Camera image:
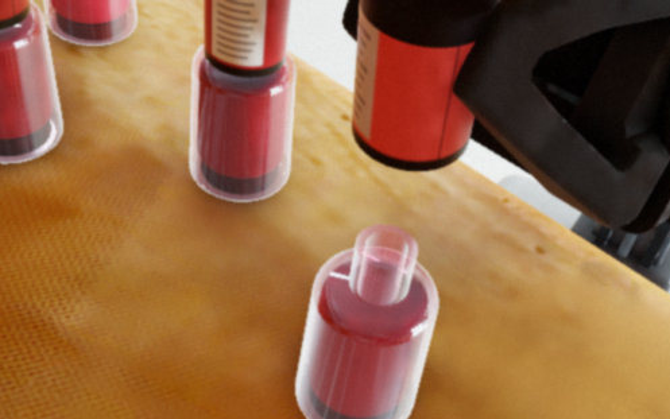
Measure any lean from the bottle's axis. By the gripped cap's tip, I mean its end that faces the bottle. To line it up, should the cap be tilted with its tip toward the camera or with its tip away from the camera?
Tilt it 4° with its tip toward the camera.

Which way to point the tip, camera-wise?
Toward the camera.

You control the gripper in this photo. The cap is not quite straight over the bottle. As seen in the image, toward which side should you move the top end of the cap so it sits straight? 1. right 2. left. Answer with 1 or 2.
1
